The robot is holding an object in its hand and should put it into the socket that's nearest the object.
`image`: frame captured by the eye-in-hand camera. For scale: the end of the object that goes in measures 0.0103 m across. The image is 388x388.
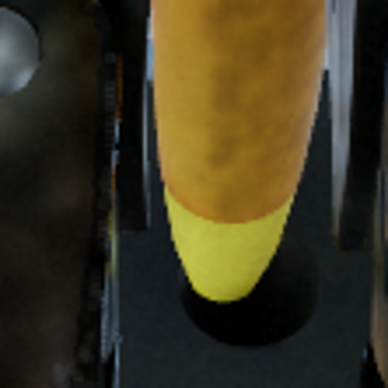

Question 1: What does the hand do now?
Shift the object 2.0 mm right and 4.5 mm farther from the camera. Then guide it straight in.
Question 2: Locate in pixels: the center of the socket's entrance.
[249, 283]
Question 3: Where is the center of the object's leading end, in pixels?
[223, 274]
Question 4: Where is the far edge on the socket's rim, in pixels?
[253, 220]
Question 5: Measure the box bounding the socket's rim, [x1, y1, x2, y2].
[177, 220, 321, 347]
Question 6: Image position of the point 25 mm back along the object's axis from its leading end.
[235, 79]
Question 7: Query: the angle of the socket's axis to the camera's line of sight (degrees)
30 deg
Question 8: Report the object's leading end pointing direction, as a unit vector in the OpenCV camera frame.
[-0.09, 0.67, 0.74]
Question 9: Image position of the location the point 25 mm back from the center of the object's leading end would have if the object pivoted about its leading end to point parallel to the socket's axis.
[233, 82]
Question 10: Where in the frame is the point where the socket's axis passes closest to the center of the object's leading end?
[253, 223]
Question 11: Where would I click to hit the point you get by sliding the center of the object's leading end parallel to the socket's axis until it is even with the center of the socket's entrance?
[220, 333]
